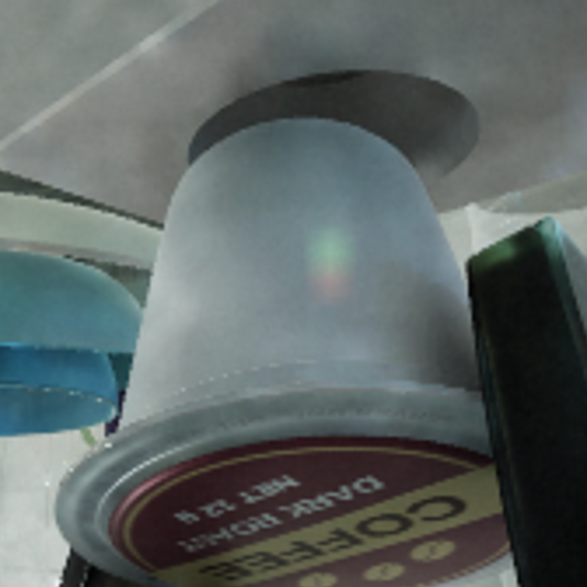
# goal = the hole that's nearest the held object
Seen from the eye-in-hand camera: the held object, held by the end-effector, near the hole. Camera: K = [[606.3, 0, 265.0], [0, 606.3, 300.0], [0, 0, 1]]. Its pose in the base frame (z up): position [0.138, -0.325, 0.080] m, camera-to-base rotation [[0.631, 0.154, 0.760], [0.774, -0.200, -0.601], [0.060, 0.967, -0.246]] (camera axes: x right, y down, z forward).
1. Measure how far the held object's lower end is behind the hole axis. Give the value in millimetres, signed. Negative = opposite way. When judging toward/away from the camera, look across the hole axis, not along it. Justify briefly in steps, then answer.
Leading end at (296, 225), hole at (330, 158)
Gap along the axis ≈ 8.7 mm
Pushed straight in, it lands at (292, 171)
Its miss has a component of 9.4 px away from the viewer
Scale that way ≈ 3.08 px/mm
Offset = 9.4 / 3.08 = 3.1 mm
So: 3.1
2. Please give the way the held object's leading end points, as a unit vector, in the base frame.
[0.38, -0.26, -0.89]
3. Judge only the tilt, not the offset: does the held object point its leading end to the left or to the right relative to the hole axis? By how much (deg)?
Left, 1°
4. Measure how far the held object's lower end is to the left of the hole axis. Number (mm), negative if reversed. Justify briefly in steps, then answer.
Leading end at (296, 225), hole at (330, 158)
Gap along the axis ≈ 8.7 mm
Pushed straight in, it lands at (292, 171)
Its miss has a component of 39.2 px to the left
Scale that way ≈ 6.79 px/mm
Offset = 39.2 / 6.79 = 5.8 mm
So: 5.8
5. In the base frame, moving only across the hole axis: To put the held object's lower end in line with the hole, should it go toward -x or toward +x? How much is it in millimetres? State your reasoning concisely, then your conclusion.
Move to the right ≈ 5.8 mm, along [0.54, 0.84, 0.00]
Move away from the viewer ≈ -3.0 mm, along [0.84, -0.54, 0.00]
x: 5.8 × 0.54 + -3.0 × 0.84 = 0.6 mm
So: +x, 0.6 mm
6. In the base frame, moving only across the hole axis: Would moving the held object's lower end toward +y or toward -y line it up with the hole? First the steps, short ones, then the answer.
Move to the right ≈ 5.8 mm, along [0.54, 0.84, 0.00]
Move away from the viewer ≈ -3.0 mm, along [0.84, -0.54, 0.00]
y: 5.8 × 0.84 + -3.0 × -0.54 = 6.5 mm
So: +y
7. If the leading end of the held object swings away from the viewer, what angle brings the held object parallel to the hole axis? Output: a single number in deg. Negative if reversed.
-27
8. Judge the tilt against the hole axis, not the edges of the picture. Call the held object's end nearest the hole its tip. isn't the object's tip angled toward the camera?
no
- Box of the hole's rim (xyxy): [187, 70, 480, 213]
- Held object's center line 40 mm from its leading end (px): (317, 482)
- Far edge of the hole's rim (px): (331, 212)
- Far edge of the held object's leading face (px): (307, 307)
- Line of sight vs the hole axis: 63°
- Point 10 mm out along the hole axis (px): (337, 222)
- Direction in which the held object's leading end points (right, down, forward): [-0.02, -0.75, 0.66]
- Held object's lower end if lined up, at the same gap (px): (336, 213)
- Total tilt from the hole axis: 27°
